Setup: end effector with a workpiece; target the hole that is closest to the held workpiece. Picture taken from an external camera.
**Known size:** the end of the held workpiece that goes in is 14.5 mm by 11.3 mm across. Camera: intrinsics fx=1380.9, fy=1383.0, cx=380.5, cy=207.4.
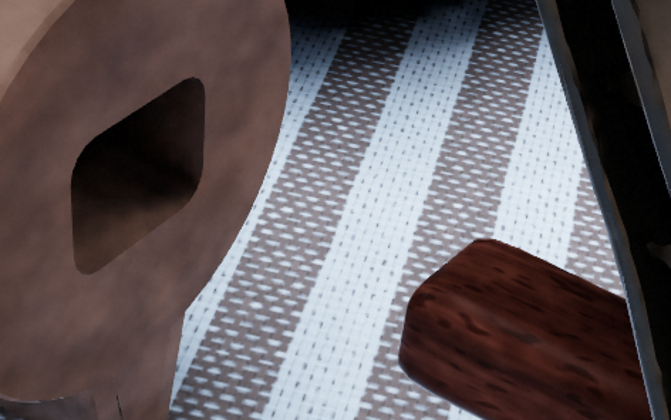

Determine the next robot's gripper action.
Roll the workpiece 7° counterclockwise, as seen from its back end. Move the workpiece 2.5 mm down in the image. Then slide it straight in.
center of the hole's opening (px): [141, 175]
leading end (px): [434, 298]
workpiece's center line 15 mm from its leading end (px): [576, 370]
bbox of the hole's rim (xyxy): [68, 65, 206, 288]
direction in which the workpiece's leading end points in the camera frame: [-0.83, -0.40, 0.40]
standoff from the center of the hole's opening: 33.3 mm
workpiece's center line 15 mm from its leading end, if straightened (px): [576, 372]
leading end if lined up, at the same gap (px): [417, 320]
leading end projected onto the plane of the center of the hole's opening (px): [160, 157]
